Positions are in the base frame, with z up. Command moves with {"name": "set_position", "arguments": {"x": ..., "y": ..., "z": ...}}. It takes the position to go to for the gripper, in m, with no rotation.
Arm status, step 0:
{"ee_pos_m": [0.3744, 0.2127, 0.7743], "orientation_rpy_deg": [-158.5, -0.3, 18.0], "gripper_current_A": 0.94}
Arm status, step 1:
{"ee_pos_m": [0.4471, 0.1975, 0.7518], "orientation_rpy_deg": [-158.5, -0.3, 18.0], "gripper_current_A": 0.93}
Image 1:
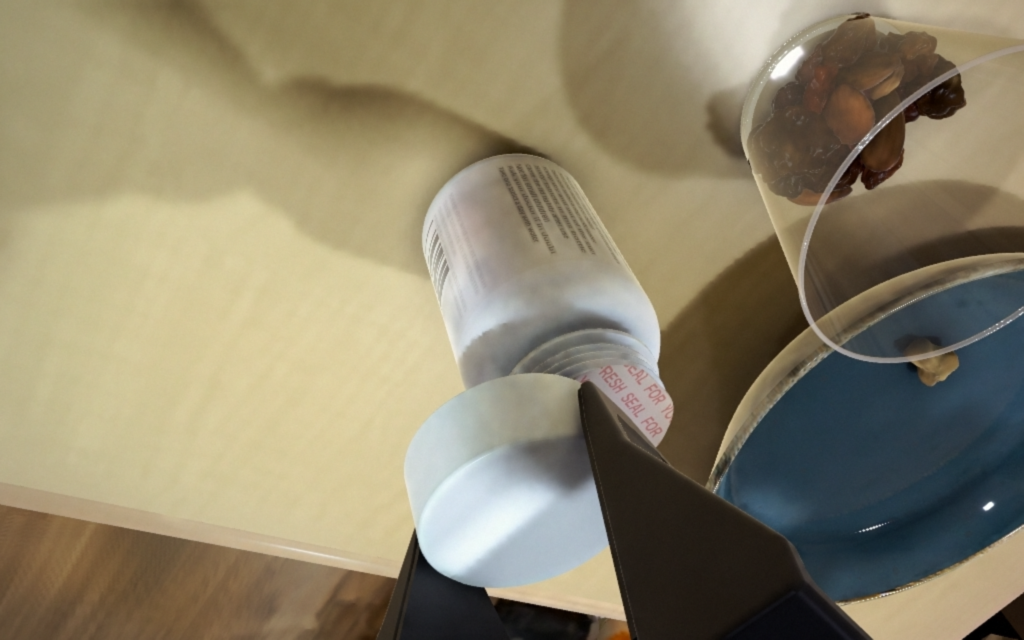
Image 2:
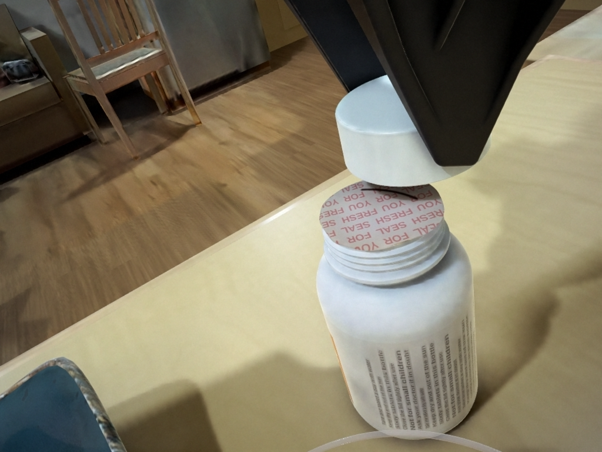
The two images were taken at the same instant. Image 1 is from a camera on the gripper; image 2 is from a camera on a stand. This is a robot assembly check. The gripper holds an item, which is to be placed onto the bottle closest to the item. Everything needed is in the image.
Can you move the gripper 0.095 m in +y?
{"name": "set_position", "arguments": {"x": 0.4471, "y": 0.2925, "z": 0.7518}}
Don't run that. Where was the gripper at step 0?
[0.3744, 0.2127, 0.7743]
